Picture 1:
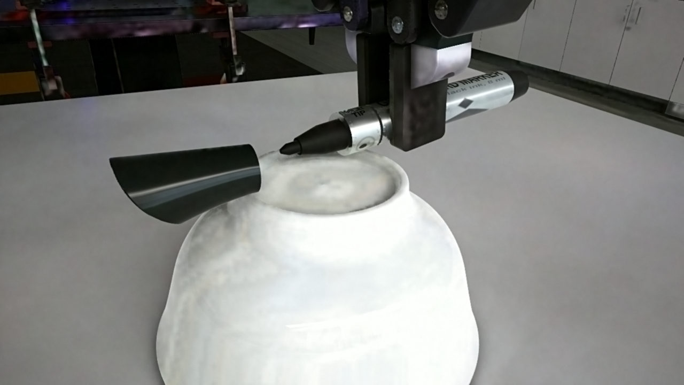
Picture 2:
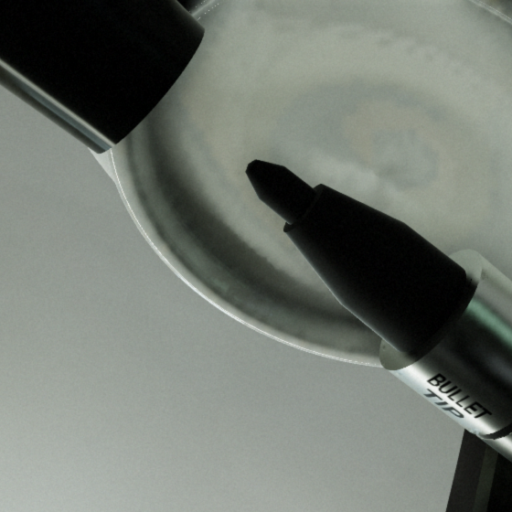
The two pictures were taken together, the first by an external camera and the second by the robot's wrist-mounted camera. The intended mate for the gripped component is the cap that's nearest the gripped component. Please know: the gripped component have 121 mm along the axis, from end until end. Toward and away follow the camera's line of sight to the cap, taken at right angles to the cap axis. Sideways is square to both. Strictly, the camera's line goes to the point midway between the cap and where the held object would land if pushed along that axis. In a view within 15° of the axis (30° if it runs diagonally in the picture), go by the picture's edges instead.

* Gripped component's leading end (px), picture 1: [279, 151]
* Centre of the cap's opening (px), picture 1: [252, 168]
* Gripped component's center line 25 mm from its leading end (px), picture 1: [342, 133]
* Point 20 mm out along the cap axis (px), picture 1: [309, 158]
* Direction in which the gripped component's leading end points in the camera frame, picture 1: [-0.83, 0.30, -0.48]
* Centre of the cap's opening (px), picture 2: [149, 88]
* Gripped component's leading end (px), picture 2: [248, 163]
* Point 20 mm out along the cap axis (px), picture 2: [306, 218]
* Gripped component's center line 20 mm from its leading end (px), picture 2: [402, 287]
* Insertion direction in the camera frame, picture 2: [-0.66, -0.57, -0.49]
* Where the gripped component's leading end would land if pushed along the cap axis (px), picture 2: [158, 89]
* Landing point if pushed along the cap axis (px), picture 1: [248, 156]
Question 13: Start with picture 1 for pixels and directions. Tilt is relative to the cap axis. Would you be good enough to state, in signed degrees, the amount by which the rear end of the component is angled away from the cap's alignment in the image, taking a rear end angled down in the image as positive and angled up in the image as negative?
-6°
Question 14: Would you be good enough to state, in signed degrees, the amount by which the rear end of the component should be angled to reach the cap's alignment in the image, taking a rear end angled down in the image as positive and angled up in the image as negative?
+6°
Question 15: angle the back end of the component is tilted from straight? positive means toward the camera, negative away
-3°
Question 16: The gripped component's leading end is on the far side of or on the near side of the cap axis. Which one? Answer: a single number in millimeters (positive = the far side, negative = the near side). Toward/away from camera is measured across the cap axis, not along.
1.6
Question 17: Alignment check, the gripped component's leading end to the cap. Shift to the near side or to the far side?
Near side
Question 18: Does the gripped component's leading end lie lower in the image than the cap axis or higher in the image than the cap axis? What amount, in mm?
Higher, 3.7 mm
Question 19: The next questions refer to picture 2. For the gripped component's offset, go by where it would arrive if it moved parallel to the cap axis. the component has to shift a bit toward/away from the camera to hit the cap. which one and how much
away, 4.0 mm
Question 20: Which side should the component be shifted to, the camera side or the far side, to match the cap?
The far side, 4.0 mm.
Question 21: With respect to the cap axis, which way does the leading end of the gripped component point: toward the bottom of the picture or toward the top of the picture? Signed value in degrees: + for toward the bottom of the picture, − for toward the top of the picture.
1
